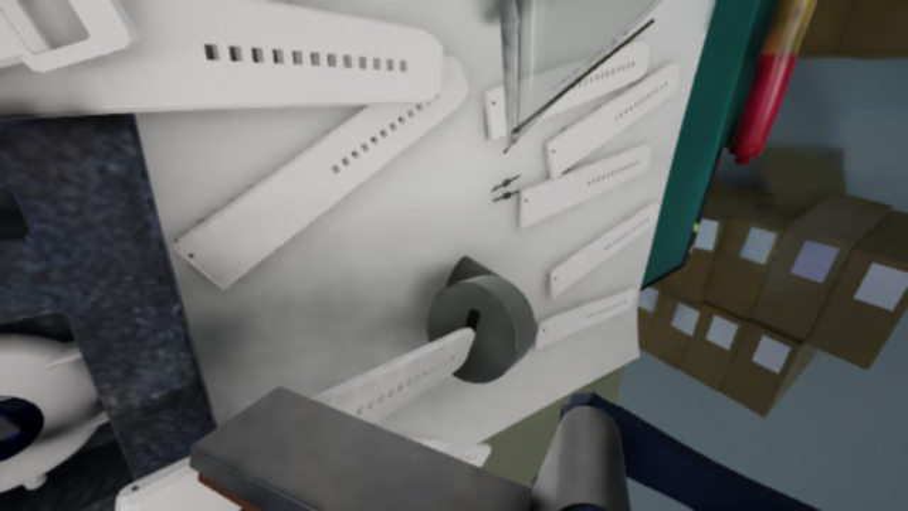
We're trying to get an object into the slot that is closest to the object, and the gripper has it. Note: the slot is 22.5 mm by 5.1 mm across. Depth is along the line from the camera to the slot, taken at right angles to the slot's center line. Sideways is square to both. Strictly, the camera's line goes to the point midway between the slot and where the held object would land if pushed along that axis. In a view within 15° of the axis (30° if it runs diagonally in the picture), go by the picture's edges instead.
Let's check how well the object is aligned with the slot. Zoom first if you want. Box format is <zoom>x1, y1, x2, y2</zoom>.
<zoom>300, 270, 480, 450</zoom>
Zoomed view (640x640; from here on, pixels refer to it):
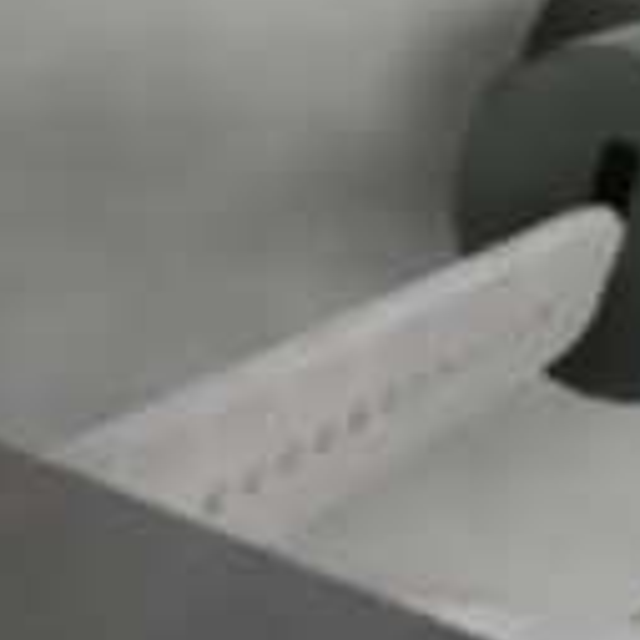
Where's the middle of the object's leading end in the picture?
(605, 264)
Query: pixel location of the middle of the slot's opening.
(600, 225)
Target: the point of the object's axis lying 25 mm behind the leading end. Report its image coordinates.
(488, 330)
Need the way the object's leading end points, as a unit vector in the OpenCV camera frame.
[0.52, -0.09, 0.85]
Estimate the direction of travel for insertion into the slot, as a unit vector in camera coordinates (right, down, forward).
[0.51, -0.09, 0.86]
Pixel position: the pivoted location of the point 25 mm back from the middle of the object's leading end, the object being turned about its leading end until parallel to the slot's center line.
(491, 331)
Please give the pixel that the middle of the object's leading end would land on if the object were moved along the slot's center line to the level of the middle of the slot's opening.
(609, 261)
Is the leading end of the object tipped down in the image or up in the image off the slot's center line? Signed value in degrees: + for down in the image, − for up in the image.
0.6
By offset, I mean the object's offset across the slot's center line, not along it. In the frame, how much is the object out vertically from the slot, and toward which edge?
4.2 mm, toward the bottom edge
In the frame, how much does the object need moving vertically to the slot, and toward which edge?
4.2 mm, toward the top edge
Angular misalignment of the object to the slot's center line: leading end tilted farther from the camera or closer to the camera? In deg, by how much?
0.7° closer
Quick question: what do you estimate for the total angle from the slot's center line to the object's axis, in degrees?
0.9
